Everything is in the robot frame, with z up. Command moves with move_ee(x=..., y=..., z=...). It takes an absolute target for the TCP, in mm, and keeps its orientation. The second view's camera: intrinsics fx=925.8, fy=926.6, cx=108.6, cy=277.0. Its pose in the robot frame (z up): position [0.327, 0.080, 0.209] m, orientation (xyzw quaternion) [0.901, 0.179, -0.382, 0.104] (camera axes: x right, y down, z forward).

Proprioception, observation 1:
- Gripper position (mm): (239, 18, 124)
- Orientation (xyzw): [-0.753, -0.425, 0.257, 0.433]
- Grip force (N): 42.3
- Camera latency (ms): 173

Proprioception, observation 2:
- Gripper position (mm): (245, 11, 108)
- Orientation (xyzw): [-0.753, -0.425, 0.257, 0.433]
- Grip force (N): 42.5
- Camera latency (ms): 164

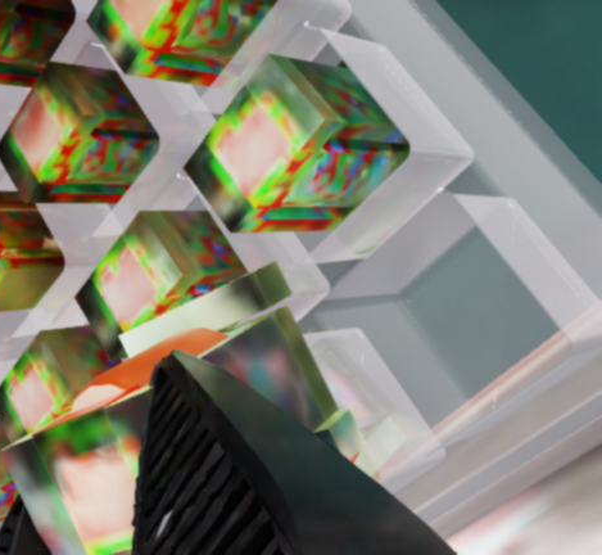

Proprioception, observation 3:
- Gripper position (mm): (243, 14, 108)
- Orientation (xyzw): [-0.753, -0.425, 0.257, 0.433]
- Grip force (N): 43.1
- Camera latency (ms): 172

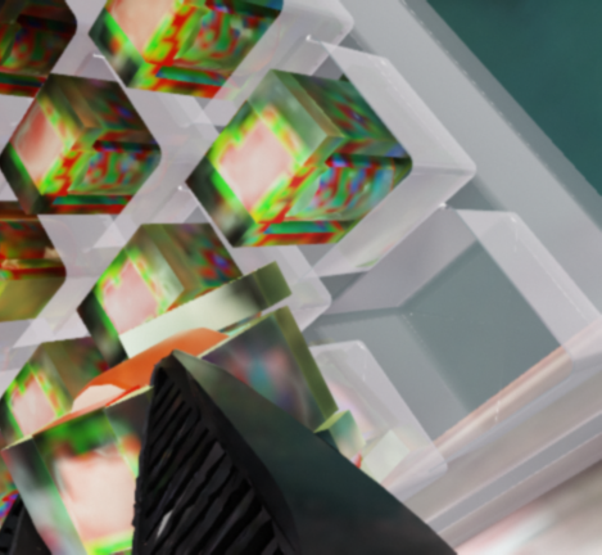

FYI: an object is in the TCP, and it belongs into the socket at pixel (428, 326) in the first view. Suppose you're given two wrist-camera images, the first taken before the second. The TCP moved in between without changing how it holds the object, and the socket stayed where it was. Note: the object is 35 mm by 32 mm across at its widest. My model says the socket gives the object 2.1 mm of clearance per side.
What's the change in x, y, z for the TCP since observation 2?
(-2, 3, 0)

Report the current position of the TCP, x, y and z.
(243, 14, 108)
